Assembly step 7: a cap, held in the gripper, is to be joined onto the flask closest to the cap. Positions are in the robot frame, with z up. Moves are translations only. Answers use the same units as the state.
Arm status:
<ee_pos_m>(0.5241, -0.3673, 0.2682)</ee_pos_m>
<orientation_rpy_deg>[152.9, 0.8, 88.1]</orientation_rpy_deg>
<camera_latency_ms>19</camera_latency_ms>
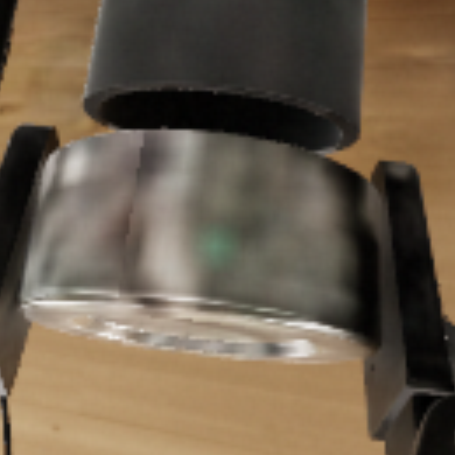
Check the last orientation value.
[152.9, 0.8, 88.1]
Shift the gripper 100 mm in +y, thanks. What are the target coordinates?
(0.5241, -0.2673, 0.2682)
